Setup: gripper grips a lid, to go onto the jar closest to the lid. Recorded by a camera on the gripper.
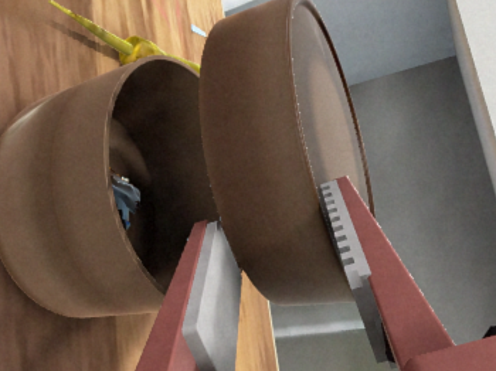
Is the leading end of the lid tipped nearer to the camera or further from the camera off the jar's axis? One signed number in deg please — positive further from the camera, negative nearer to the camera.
-3.1
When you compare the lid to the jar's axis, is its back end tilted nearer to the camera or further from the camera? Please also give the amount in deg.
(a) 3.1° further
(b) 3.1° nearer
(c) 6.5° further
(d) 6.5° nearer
a
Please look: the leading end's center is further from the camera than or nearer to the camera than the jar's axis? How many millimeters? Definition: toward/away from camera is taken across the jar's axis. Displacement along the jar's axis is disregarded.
6.1 mm nearer
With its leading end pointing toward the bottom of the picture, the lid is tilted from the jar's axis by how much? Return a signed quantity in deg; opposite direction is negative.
-1.4
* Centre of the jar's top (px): x=194, y=175
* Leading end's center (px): x=268, y=155
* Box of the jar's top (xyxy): [104, 54, 252, 308]
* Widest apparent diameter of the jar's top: 260 px
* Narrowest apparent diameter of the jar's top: 140 px
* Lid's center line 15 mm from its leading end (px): x=310, y=146
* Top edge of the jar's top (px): x=166, y=54
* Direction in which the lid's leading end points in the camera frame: [-0.91, 0.22, 0.36]
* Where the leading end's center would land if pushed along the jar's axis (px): x=185, y=176
